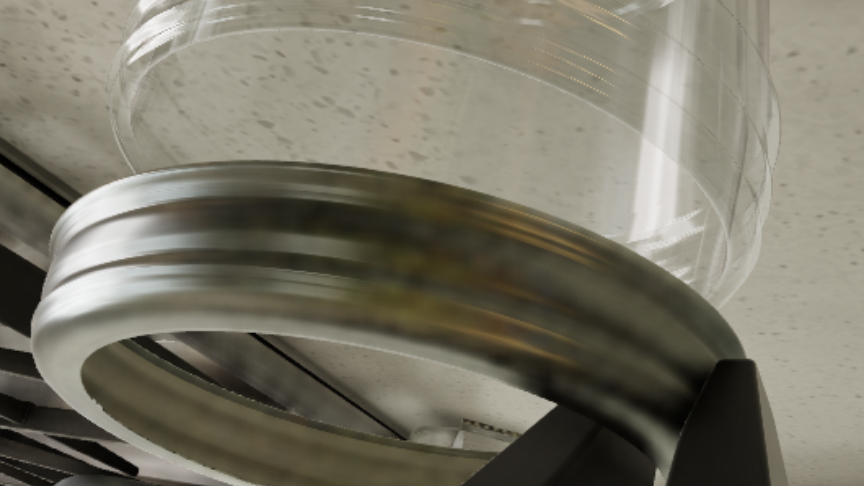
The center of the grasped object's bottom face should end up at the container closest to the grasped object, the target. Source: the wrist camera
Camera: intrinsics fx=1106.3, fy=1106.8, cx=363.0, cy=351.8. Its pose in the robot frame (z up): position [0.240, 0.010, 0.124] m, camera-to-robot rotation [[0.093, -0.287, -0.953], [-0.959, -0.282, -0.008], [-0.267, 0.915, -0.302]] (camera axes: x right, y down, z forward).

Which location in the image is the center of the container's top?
x=415, y=222
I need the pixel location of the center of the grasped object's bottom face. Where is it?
x=390, y=342
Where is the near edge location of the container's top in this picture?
x=465, y=42
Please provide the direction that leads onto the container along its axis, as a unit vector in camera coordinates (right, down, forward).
[0.27, -0.92, 0.30]
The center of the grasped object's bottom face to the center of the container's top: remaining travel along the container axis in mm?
13.8 mm
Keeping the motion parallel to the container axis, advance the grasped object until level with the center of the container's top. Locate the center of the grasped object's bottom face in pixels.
x=417, y=249
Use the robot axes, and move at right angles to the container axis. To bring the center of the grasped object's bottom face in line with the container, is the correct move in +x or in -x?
+x
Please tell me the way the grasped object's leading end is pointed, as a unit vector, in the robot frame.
[-0.05, 0.06, -1.00]
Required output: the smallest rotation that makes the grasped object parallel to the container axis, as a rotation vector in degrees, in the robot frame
[-3, -3, 0]
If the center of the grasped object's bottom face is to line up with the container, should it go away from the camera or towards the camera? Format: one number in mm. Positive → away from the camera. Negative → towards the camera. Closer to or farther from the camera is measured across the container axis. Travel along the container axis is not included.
-8.1
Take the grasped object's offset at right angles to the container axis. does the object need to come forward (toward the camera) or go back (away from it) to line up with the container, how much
forward, 8.1 mm
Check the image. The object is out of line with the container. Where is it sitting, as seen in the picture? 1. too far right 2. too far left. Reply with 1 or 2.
1
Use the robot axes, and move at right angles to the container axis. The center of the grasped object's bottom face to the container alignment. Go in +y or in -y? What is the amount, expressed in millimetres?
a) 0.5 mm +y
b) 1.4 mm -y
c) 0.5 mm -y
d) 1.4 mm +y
d
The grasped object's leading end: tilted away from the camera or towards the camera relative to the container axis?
away
